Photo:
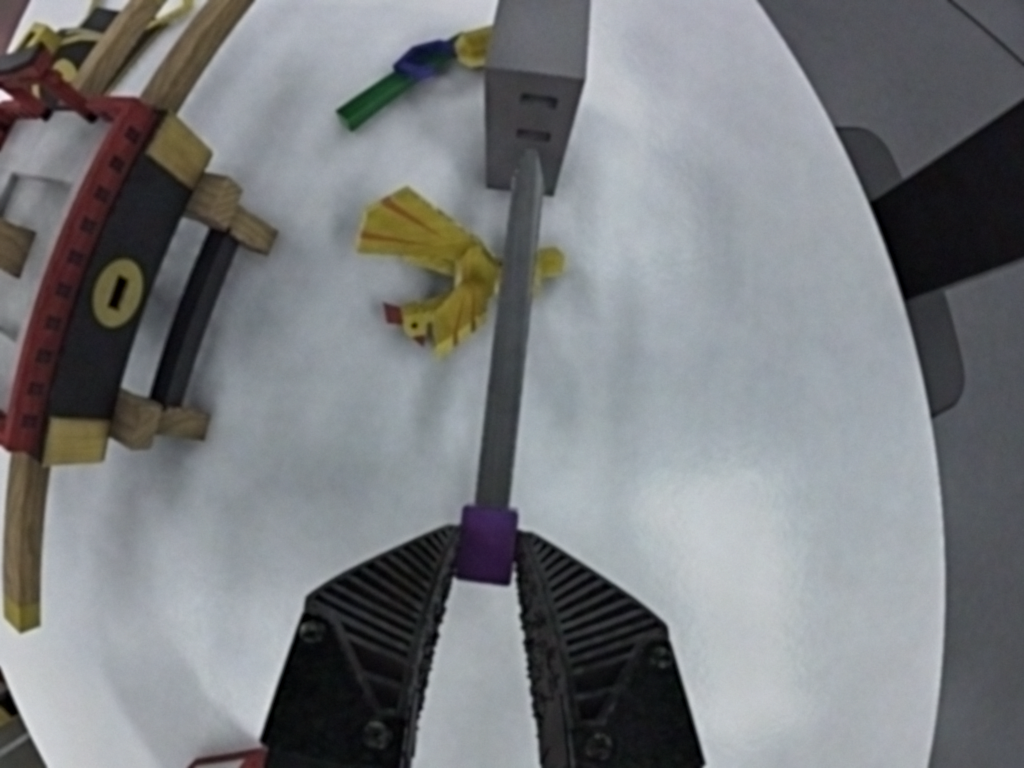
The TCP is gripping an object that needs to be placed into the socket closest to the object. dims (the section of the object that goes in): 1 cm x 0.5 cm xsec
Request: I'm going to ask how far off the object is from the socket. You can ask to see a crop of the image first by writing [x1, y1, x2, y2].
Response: [440, 70, 600, 230]
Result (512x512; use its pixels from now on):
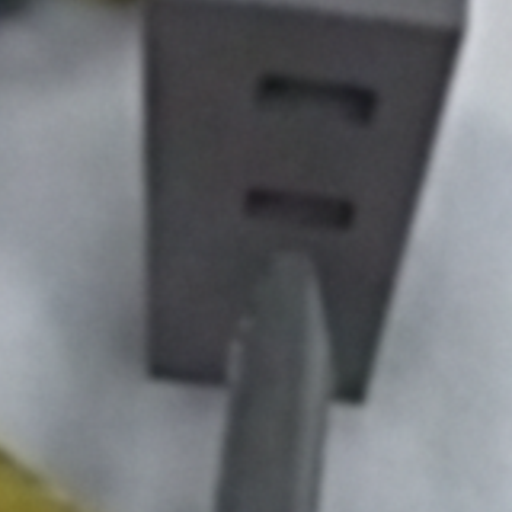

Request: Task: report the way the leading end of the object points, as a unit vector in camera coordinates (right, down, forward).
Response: [0.11, -0.98, 0.13]

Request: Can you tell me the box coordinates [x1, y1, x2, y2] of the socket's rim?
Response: [243, 186, 356, 233]

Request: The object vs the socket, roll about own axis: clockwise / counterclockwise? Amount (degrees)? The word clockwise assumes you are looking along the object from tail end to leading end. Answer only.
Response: Counterclockwise, 5°

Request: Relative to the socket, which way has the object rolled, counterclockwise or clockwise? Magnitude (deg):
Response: Counterclockwise, 5°

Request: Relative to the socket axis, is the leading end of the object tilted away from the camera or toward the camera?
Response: Away

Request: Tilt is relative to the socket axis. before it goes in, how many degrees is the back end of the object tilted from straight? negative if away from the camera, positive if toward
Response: +3°

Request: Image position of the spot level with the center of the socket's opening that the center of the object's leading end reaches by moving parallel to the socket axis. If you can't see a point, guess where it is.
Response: (299, 230)

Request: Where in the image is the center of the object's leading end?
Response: (295, 261)

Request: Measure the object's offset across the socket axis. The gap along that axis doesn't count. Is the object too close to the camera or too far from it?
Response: Too far
